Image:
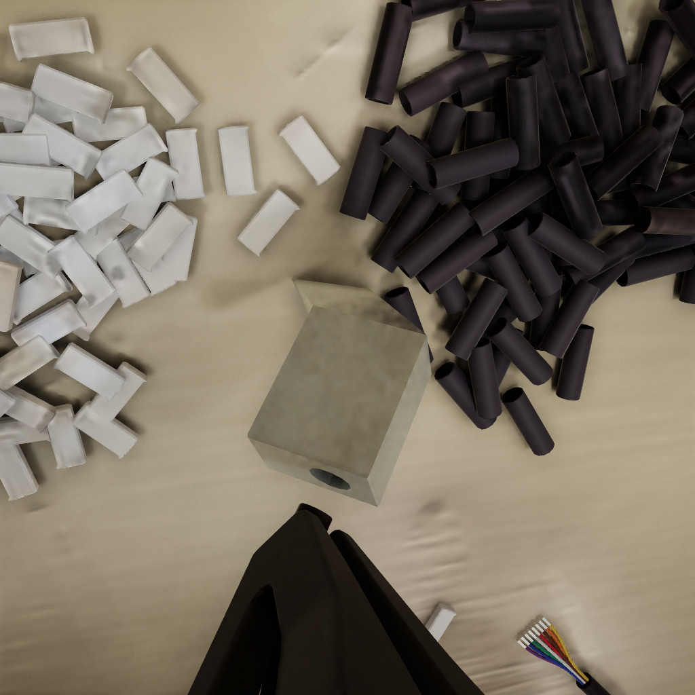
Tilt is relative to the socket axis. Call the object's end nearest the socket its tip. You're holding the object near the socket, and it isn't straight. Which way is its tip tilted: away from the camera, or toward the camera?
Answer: toward
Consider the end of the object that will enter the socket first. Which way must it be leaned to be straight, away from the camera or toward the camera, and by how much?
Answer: Away from the camera, 4°
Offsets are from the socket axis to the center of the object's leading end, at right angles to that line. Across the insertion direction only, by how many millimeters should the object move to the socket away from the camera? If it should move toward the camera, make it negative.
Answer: +4.6 mm
